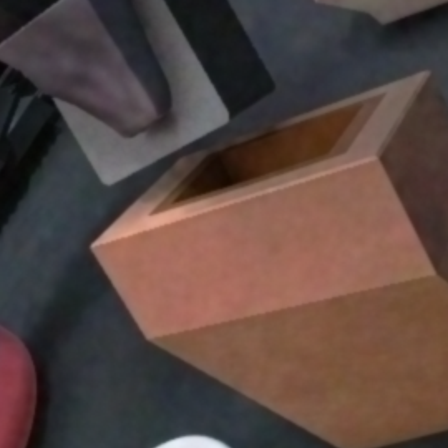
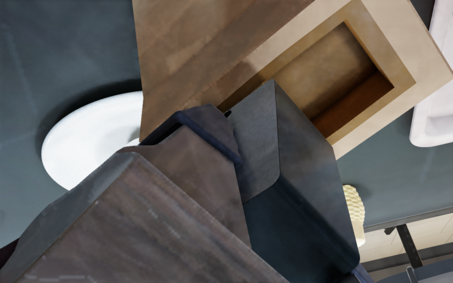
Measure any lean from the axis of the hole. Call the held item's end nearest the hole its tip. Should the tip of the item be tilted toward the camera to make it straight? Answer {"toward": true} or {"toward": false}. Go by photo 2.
{"toward": true}
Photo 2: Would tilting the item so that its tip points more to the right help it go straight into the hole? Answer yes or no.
no
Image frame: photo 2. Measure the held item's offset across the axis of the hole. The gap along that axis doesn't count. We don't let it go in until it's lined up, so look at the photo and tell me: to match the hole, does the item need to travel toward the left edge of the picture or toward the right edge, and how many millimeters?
Toward the right edge, 18 mm
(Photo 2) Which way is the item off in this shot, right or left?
It's off to the left.
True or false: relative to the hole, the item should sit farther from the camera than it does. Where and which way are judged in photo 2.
False
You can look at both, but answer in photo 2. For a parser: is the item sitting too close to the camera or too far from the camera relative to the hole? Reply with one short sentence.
It is too far from the camera.
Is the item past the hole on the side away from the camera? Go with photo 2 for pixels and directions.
Yes
